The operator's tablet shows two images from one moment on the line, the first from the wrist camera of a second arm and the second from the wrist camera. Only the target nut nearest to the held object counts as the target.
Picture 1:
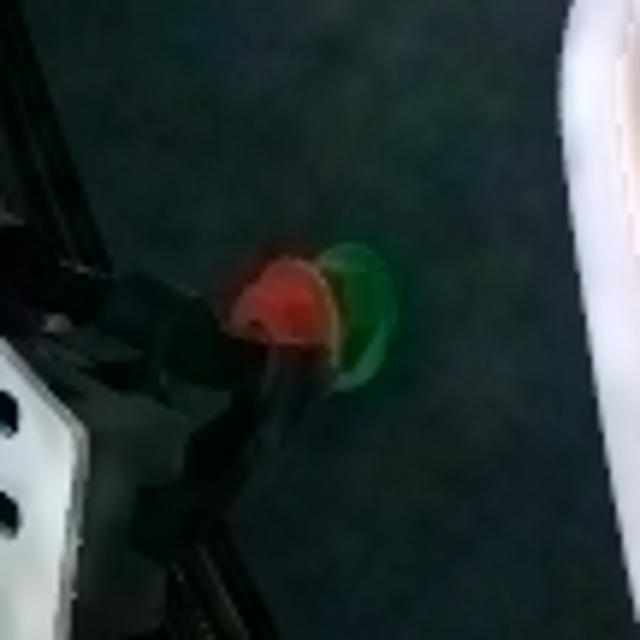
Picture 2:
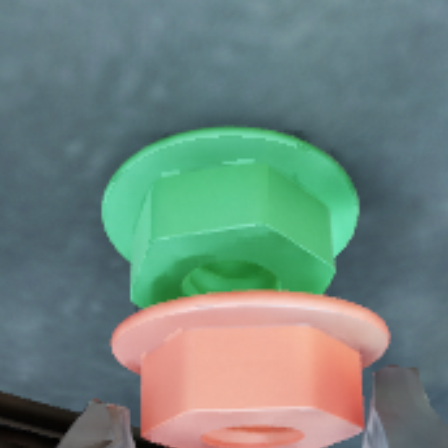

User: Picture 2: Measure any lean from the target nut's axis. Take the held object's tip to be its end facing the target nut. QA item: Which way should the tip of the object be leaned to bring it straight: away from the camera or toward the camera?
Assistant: The tip should be leaned 12° away from the camera.
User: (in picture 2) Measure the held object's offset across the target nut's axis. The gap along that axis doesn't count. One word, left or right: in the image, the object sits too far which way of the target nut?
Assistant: right
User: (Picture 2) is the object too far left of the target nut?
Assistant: no
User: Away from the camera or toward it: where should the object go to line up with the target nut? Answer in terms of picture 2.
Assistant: Toward it
